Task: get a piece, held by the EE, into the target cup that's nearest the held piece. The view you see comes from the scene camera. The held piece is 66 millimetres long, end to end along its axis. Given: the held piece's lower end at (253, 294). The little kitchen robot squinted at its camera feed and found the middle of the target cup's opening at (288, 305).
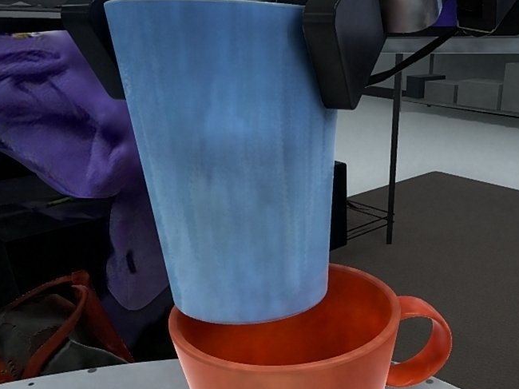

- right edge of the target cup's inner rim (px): (390, 297)
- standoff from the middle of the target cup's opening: 2.9 mm
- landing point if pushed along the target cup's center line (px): (254, 304)
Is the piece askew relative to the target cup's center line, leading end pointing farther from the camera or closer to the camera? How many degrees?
closer, 5°
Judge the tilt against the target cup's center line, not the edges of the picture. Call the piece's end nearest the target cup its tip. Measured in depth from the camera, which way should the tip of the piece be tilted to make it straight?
Away from the camera
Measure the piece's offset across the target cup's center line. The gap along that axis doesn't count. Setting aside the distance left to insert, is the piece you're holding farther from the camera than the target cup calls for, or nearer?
Farther
